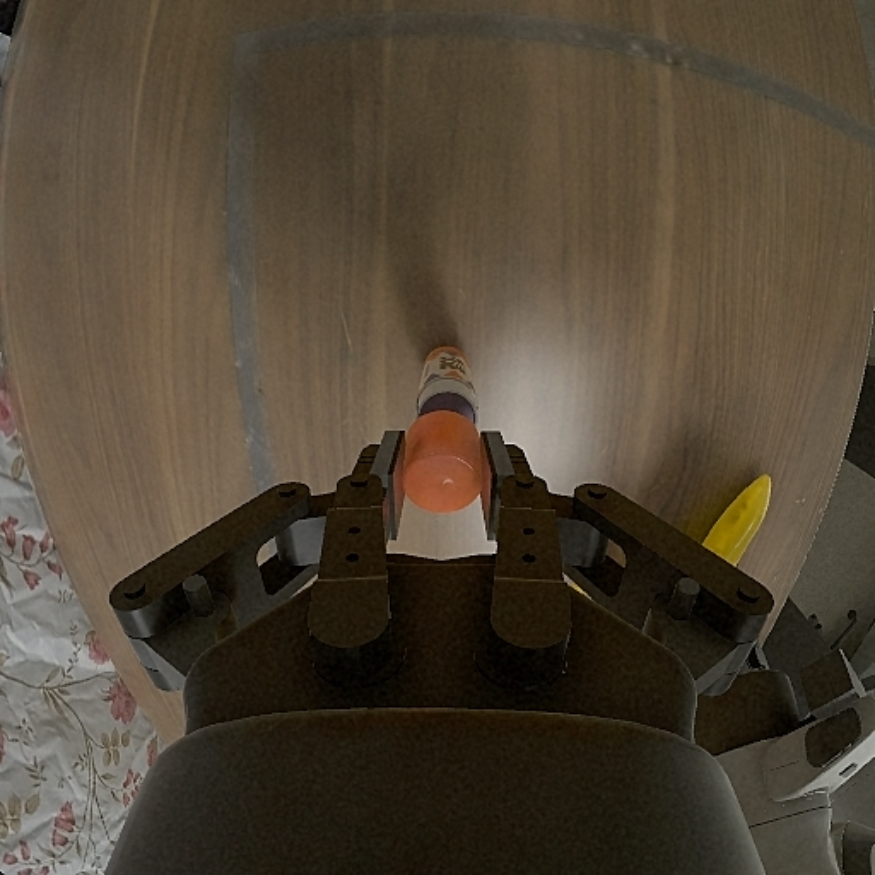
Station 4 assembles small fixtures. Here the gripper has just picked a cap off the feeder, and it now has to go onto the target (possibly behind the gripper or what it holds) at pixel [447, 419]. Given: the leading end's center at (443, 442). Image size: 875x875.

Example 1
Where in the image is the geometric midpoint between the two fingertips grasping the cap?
(442, 464)
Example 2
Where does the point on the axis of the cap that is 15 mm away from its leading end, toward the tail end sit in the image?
(442, 467)
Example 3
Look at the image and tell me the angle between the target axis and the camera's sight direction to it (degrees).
19
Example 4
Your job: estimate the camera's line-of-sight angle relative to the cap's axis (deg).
34
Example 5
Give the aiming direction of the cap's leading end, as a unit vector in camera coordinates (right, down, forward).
[0.02, -0.55, 0.83]
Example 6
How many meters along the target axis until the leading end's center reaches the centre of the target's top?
0.0165 m
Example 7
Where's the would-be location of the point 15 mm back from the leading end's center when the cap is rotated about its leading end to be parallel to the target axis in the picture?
(442, 458)
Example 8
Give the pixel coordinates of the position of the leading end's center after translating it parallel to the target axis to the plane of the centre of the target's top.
(443, 427)
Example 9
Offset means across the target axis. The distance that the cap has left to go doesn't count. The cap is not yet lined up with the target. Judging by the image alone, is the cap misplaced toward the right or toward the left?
Toward the left
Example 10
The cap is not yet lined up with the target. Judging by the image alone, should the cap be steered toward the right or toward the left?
Toward the right
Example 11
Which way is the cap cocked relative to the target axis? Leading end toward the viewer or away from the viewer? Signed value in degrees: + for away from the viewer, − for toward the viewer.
-12
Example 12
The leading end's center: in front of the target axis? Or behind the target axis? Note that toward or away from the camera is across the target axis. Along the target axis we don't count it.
Behind
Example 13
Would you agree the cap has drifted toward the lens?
No
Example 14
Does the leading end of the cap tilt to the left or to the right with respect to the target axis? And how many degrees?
0 degrees
